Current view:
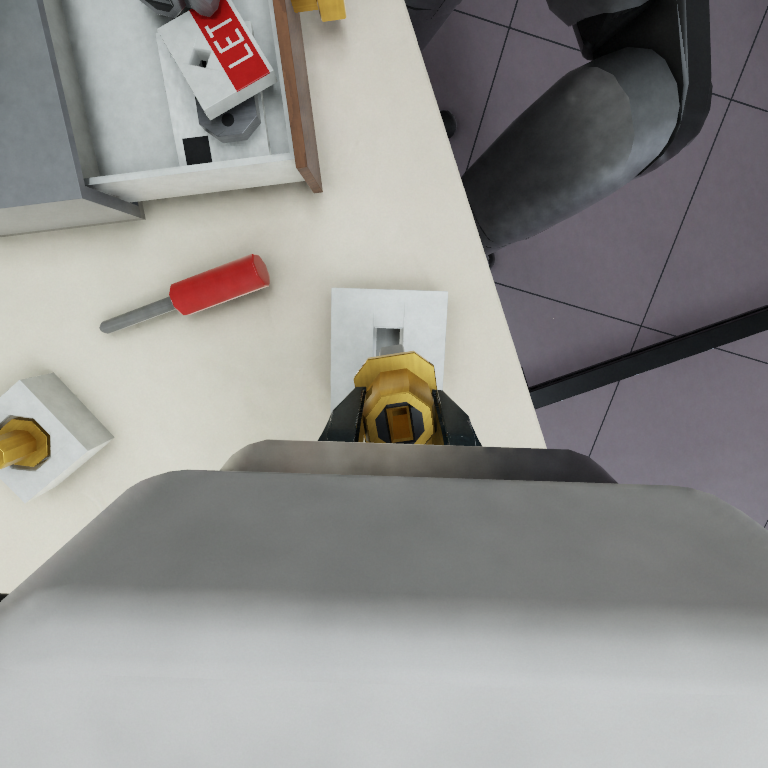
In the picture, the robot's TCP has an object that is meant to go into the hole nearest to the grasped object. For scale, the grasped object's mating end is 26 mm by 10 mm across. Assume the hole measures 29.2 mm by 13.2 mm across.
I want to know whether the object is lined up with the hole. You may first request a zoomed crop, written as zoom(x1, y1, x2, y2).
zoom(300, 280, 460, 440)
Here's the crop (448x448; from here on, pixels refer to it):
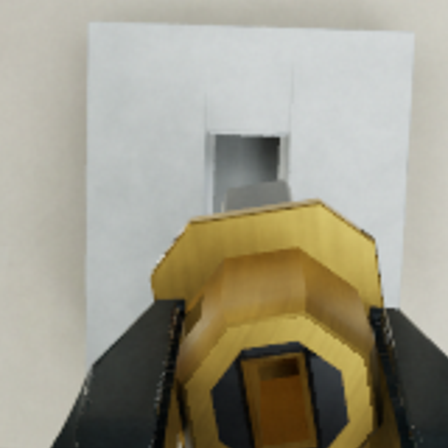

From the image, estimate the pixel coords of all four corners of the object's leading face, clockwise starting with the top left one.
(222, 187), (289, 177), (313, 342), (249, 352)

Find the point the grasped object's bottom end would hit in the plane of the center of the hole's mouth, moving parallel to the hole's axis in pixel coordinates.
(265, 236)

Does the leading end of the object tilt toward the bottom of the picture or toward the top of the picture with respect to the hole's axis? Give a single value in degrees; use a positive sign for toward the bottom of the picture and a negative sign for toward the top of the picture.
-5.2

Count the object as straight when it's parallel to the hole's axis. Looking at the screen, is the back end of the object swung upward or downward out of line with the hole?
downward

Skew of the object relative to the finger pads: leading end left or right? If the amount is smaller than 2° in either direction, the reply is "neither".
neither

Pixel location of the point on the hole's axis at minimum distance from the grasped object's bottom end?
(245, 245)

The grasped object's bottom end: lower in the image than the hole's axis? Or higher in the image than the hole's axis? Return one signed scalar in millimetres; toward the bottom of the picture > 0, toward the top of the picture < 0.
3

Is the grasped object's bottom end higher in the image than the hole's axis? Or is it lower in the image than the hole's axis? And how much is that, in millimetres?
3 mm lower

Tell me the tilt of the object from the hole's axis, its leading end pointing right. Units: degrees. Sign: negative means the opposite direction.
-0.2

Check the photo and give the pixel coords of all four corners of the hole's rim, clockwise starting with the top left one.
(207, 131), (288, 133), (282, 303), (203, 300)

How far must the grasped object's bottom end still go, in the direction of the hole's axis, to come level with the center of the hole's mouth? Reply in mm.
Unclear from nearly end-on: roughly 27 to 50 mm. A side view would settle it.

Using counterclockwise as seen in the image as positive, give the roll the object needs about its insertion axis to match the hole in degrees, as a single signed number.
-10.6

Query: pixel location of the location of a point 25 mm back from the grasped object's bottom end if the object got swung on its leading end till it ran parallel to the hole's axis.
(272, 299)

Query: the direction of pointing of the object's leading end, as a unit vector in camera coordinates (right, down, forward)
[0.01, -0.28, 0.96]

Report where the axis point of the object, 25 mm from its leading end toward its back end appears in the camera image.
(272, 316)

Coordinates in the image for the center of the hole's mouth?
(245, 218)

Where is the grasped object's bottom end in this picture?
(268, 266)

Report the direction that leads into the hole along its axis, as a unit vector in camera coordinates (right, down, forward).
[0.01, -0.19, 0.98]
